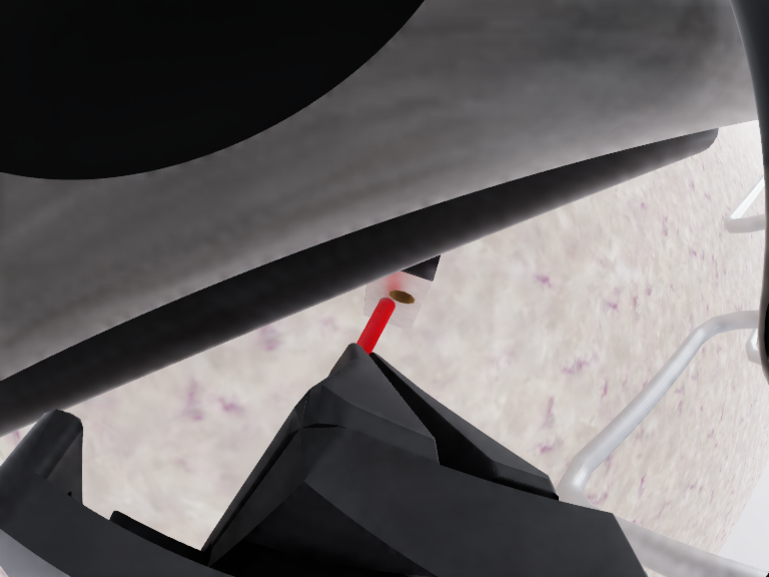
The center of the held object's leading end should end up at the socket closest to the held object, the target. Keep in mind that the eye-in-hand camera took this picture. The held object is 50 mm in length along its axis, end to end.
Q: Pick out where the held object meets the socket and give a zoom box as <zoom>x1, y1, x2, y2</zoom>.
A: <zoom>320, 260, 430, 370</zoom>
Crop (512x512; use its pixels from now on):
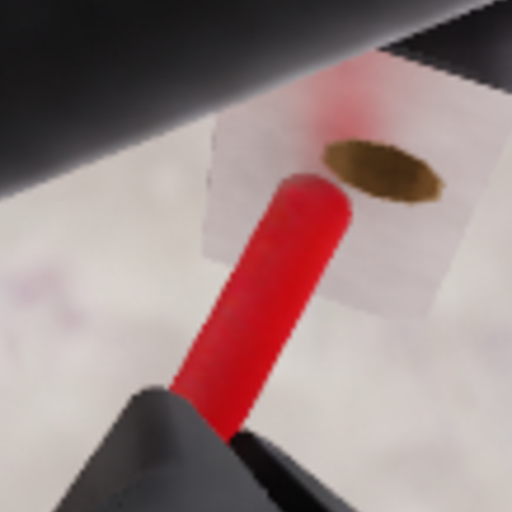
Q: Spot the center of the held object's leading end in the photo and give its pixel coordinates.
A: [326, 182]
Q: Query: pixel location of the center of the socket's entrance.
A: [382, 172]
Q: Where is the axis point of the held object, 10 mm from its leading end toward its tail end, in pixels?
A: [266, 295]
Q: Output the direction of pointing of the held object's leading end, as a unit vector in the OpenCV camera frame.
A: [0.46, -0.84, 0.31]
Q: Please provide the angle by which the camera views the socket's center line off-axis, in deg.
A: 64.4°
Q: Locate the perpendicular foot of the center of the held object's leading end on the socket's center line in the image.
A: [378, 184]
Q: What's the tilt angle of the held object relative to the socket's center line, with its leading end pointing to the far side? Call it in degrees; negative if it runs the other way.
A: -7.5
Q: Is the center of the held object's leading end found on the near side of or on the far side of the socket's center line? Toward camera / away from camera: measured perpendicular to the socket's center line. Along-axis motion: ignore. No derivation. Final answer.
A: Far side
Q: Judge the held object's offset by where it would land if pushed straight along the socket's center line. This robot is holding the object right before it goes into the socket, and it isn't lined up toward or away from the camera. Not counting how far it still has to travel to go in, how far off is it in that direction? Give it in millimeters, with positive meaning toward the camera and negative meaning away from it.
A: -2.7 mm
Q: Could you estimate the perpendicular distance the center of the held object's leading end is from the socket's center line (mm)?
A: 4.6 mm
